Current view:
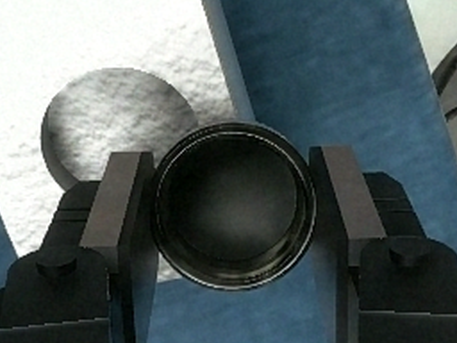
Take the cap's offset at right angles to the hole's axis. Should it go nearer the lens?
Yes

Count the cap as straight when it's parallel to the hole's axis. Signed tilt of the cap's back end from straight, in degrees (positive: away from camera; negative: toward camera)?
-16°

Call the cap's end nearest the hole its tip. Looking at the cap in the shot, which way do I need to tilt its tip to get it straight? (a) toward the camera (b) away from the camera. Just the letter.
a

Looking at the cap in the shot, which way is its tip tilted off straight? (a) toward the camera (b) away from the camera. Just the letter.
b

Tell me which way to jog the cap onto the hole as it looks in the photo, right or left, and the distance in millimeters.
Left, 20.4 millimeters
